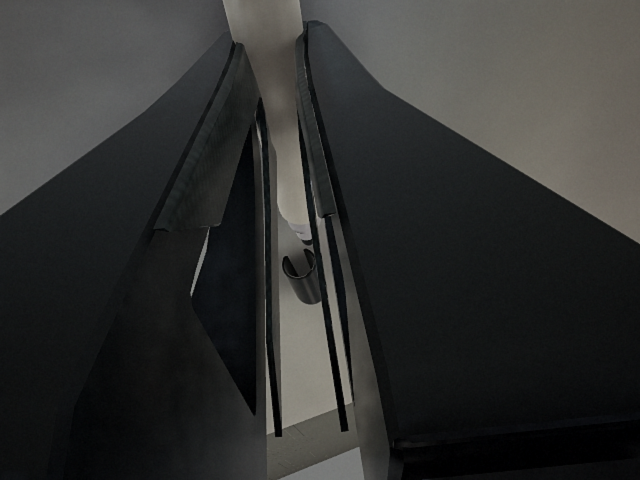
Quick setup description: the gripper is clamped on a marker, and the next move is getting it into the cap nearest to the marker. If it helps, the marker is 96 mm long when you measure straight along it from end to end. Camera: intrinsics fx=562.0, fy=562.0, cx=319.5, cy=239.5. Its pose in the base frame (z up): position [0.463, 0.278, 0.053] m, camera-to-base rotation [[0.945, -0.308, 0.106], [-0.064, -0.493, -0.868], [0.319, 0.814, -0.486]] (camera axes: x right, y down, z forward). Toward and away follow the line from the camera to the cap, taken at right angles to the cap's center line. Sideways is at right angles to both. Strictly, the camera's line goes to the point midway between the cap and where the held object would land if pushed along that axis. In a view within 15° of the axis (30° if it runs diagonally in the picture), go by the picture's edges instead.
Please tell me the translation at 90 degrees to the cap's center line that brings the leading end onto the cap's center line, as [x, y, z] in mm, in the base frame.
[-5.0, -0.6, -3.9]
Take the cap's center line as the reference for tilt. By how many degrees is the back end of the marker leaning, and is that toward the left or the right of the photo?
5°, toward the right.
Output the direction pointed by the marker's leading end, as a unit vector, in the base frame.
[0.02, -1.00, -0.03]
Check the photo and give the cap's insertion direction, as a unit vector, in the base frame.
[0.11, -0.99, 0.00]
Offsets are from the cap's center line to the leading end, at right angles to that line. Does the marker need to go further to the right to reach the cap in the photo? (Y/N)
N
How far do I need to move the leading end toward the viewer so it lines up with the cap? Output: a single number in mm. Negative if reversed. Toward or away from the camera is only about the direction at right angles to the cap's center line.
-4
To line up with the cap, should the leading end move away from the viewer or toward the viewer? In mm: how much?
4 mm away
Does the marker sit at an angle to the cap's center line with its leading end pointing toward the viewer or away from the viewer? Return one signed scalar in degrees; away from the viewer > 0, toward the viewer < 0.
2
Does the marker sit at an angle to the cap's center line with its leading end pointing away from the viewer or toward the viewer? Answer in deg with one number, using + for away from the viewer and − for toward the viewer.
2
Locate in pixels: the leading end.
[309, 244]
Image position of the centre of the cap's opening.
[298, 262]
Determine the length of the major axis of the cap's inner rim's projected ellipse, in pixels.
30
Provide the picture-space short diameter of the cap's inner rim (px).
27
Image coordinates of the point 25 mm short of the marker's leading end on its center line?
[299, 194]
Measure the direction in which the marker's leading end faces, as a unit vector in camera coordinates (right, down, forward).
[0.07, 0.46, 0.88]
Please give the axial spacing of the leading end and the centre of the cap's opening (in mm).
15
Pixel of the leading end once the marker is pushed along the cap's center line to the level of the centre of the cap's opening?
[319, 267]
